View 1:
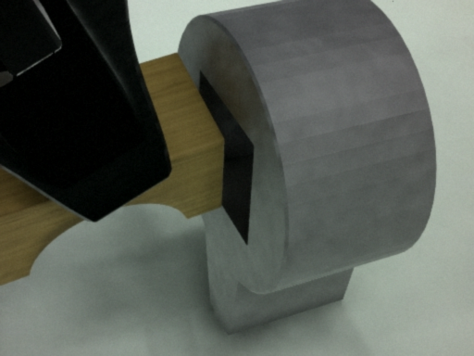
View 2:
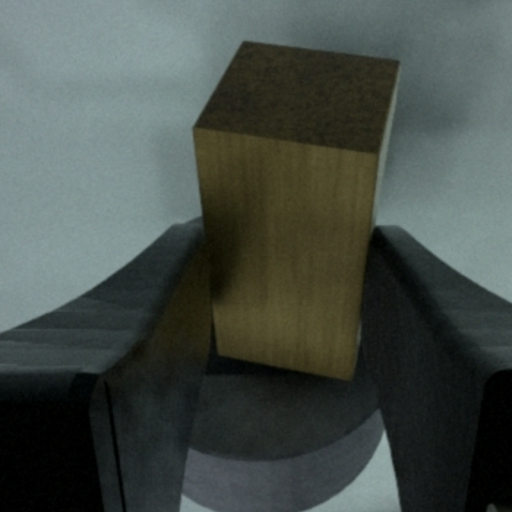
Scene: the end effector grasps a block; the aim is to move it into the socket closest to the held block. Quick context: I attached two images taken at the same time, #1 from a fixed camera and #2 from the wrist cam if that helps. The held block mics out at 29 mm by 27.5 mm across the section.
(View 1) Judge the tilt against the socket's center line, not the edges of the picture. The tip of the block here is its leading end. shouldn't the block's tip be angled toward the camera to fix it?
no
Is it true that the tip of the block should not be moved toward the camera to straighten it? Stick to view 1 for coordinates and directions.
Yes
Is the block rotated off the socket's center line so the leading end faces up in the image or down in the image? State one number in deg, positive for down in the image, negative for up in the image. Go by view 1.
-5
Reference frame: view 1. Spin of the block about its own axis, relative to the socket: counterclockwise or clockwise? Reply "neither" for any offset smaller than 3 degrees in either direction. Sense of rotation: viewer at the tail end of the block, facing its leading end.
Clockwise
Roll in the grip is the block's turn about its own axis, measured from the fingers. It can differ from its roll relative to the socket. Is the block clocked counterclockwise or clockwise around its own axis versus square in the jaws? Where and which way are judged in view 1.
Clockwise
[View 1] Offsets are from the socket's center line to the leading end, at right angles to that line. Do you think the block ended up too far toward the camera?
No
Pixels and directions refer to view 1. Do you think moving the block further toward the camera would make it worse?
No
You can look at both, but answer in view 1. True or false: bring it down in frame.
True
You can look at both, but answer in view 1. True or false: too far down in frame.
False
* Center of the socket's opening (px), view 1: (223,157)
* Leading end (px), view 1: (200,130)
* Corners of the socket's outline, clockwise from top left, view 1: (199,69), (254,145), (247,246), (198,166)
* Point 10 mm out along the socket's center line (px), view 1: (184,166)
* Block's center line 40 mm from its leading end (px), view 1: (40,183)
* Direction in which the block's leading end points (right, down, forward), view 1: [0.91, -0.32, 0.26]
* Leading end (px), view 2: (298,317)
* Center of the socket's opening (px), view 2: (260,314)
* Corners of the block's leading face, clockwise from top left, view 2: (251,262), (371,283), (352,381), (216,354)
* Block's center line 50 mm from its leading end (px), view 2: (302,133)
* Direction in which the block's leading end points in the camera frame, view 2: [-0.01, 0.72, 0.70]
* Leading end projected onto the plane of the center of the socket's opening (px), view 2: (297,323)
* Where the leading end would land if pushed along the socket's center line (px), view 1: (210,128)
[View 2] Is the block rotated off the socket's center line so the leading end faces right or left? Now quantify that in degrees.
0 degrees
